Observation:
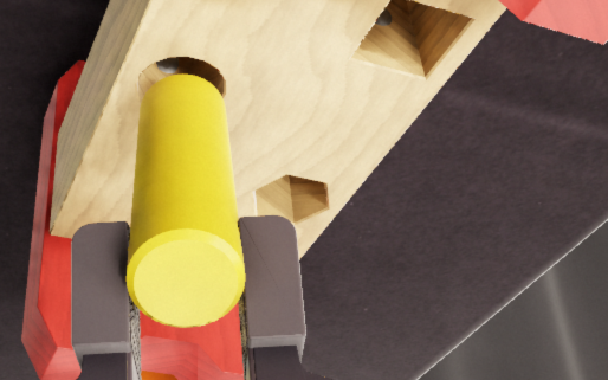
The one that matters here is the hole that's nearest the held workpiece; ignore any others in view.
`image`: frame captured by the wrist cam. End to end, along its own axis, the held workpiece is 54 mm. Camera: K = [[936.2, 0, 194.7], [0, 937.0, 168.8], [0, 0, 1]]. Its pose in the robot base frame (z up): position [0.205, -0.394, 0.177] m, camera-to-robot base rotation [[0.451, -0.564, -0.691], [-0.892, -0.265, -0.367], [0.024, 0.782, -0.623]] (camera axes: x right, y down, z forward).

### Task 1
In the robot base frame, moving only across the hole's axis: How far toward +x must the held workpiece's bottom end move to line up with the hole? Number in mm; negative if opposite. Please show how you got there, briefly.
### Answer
Move to the right ≈ -0.3 mm, along [0.45, -0.89, 0.00]
Move further from the camera ≈ 0.1 mm, along [-0.89, -0.45, 0.00]
x: -0.3 × 0.45 + 0.1 × -0.89 = -0.2 mm
Answer: -0.2

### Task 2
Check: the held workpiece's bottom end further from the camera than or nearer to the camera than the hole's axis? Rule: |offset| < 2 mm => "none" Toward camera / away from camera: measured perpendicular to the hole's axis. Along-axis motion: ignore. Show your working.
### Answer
Leading end at (182, 112), hole at (180, 89)
Gap along the axis ≈ 5.8 mm
Pushed straight in, it lands at (182, 88)
Its miss has a component of 0.5 px nearer to the camera
Scale that way ≈ 3.73 px/mm
Offset = 0.5 / 3.73 = 0.1 mm
Answer: none

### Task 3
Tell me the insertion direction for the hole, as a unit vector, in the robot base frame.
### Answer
[0.00, 0.00, -1.00]

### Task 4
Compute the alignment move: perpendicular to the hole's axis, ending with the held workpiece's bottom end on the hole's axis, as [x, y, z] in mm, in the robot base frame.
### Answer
[-0.2, 0.2, 0.0]

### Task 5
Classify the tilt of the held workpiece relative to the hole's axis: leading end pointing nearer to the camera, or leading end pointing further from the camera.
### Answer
Further

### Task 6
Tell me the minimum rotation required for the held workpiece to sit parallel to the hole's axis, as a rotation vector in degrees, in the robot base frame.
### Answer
[11, -21, 0]

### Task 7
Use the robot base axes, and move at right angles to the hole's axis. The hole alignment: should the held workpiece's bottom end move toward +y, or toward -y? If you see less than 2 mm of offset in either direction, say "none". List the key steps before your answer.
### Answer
Move to the right ≈ -0.3 mm, along [0.45, -0.89, 0.00]
Move further from the camera ≈ 0.1 mm, along [-0.89, -0.45, 0.00]
y: -0.3 × -0.89 + 0.1 × -0.45 = 0.2 mm
Answer: none

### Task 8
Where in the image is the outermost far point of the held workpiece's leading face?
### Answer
(183, 150)

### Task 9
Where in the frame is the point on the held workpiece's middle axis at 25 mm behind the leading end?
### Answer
(183, 177)

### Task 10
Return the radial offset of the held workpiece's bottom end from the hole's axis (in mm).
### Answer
0.3
